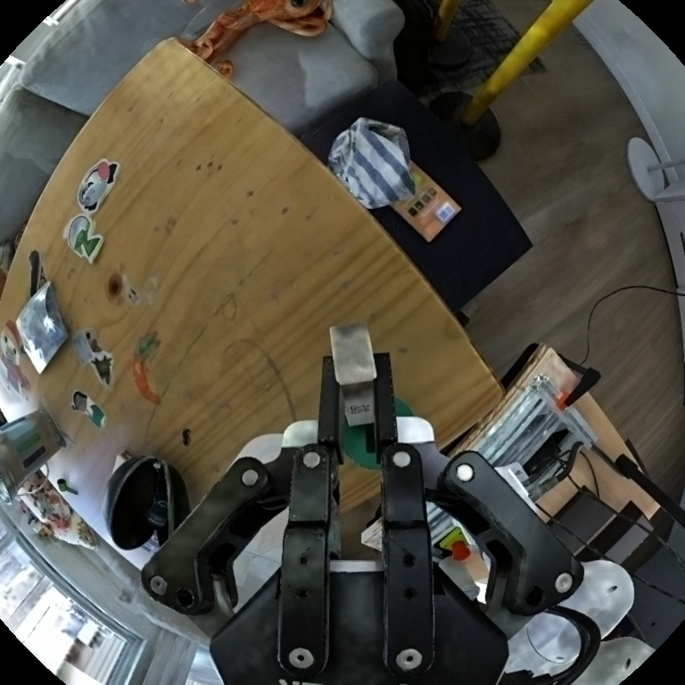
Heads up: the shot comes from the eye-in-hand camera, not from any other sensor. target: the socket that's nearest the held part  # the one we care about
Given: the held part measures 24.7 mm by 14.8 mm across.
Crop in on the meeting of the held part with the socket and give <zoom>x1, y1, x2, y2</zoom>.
<zoom>300, 330, 460, 490</zoom>
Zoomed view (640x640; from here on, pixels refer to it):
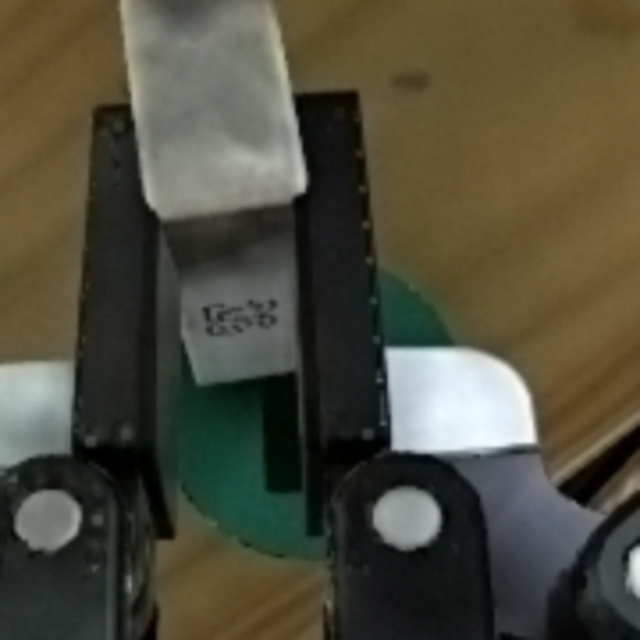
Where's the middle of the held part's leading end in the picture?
x=234, y=300
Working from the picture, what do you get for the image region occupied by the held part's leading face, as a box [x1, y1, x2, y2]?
[175, 216, 296, 387]
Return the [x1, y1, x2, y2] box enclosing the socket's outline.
[259, 318, 372, 493]
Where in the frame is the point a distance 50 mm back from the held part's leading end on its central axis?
x=221, y=183
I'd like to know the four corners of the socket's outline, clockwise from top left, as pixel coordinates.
x=259, y=323, x=363, y=318, x=372, y=487, x=265, y=493
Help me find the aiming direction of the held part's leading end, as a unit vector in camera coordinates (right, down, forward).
[0.08, 0.45, 0.89]
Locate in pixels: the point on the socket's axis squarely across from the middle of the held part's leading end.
x=315, y=404
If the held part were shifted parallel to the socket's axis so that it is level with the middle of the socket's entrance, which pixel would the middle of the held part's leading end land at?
x=234, y=302
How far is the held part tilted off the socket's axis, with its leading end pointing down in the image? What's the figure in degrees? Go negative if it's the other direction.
5
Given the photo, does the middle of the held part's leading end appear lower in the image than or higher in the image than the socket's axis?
Higher
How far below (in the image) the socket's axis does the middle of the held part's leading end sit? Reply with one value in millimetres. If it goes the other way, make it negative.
-16
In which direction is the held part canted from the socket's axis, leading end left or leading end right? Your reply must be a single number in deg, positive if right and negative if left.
1
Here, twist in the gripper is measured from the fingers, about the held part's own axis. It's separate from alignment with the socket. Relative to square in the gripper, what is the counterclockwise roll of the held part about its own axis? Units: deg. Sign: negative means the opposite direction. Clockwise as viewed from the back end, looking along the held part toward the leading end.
7
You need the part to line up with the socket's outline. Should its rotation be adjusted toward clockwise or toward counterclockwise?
It should be adjusted toward clockwise.
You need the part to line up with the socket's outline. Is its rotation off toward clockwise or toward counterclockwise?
It's off toward counterclockwise.
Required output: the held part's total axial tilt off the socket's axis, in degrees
5°
